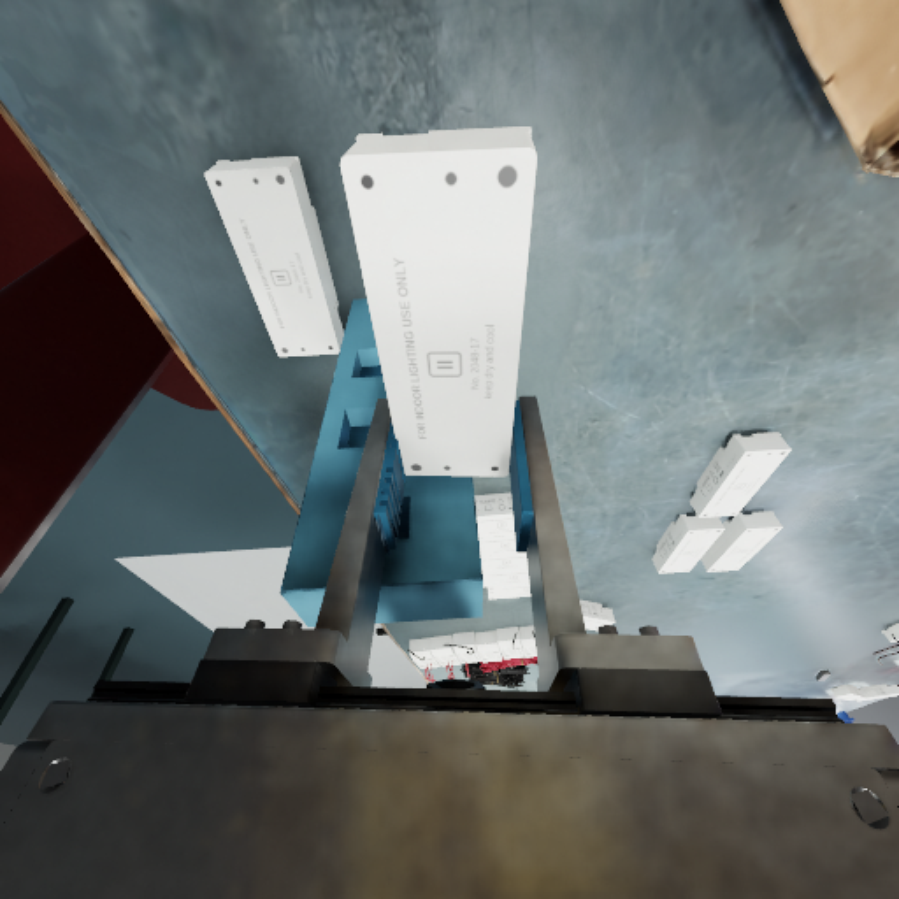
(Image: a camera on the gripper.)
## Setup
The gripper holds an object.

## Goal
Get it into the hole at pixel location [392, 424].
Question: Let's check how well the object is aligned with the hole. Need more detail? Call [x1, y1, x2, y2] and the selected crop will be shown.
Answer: [150, 80, 700, 630]
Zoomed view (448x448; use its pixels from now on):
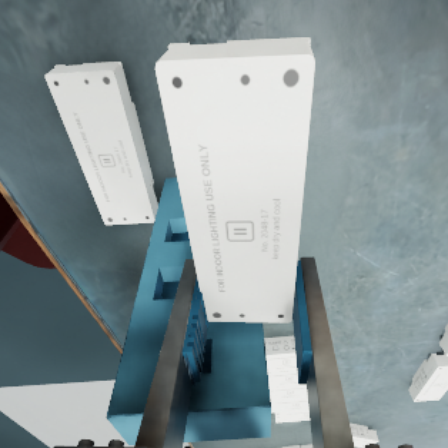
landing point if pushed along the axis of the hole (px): [249, 311]
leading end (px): [249, 306]
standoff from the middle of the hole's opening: 3.9 mm
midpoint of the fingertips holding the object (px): [250, 278]
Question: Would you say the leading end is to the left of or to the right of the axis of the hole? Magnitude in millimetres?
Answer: right, 23.1 mm
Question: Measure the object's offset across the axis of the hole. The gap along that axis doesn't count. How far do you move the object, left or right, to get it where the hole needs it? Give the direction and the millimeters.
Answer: 23.1 mm left
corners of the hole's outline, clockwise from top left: [159, 267], [238, 262], [239, 294], [152, 300]
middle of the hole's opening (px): [197, 280]
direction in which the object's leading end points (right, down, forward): [0.05, 0.68, 0.73]
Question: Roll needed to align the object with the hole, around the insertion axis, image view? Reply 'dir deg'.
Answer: ccw 6
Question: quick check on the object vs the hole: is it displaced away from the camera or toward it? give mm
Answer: toward the camera, 25.8 mm
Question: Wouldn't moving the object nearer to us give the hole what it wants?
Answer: No
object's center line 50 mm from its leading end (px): [244, 208]
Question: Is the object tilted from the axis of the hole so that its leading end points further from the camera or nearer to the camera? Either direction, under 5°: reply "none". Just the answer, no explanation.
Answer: none
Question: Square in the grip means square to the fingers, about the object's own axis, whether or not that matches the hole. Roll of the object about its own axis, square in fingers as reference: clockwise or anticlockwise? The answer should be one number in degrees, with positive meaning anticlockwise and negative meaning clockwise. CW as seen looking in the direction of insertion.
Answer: -1
